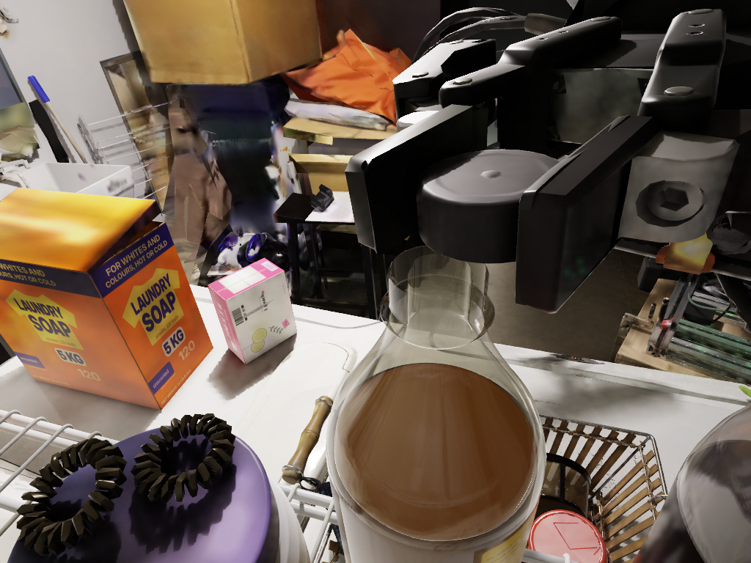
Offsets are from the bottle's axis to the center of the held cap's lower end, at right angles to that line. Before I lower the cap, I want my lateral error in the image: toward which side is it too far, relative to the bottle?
The right.

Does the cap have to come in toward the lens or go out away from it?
out

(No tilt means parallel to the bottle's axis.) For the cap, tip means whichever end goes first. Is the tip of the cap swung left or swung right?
It's swung right.
